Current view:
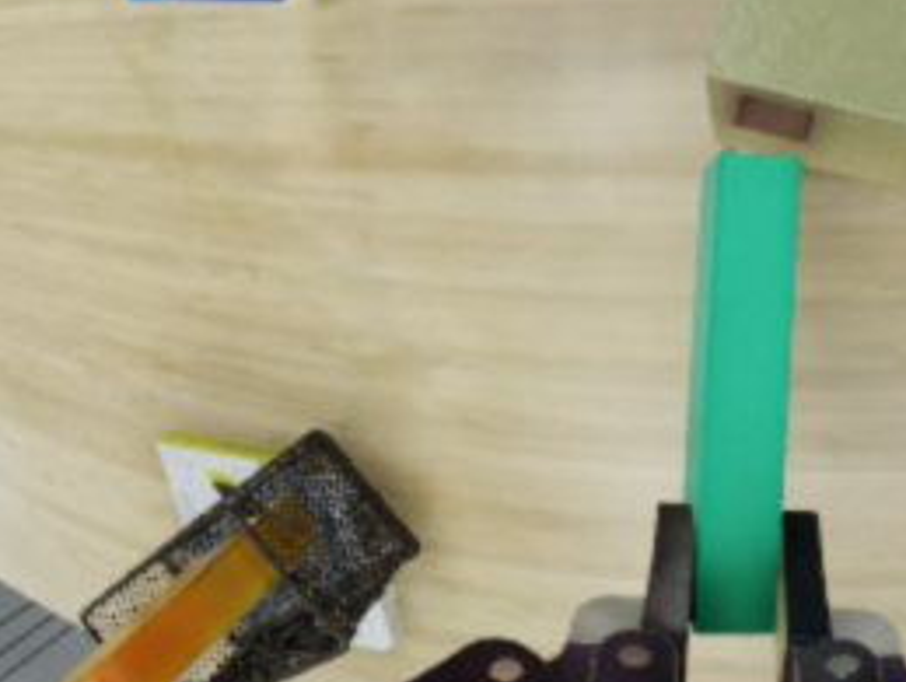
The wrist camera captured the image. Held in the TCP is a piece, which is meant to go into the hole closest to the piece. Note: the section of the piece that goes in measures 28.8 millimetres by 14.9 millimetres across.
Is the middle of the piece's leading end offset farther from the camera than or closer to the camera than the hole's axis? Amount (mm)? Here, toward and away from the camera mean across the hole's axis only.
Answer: Hard to tell from this view: somewhere between 5 mm closer and 9 mm farther. A closer look or another angle would help.
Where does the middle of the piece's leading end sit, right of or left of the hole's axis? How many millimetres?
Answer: left, 2 mm
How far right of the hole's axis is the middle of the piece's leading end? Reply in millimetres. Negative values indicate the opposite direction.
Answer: -2
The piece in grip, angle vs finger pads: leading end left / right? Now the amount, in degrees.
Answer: 0°
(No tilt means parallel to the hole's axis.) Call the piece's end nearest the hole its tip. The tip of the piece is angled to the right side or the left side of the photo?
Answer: It is angled to the left side.
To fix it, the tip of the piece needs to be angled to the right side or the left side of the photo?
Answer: It needs to be angled to the right side.
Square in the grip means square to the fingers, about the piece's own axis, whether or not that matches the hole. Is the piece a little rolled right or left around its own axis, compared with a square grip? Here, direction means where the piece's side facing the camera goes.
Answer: right
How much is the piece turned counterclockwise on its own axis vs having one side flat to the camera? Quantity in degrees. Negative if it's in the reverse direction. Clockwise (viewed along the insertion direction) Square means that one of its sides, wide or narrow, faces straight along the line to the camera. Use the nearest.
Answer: -9
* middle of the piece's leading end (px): (747, 164)
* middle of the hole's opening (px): (771, 118)
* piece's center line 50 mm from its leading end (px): (732, 419)
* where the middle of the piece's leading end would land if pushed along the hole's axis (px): (760, 115)
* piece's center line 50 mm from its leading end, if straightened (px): (685, 413)
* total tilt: 10°
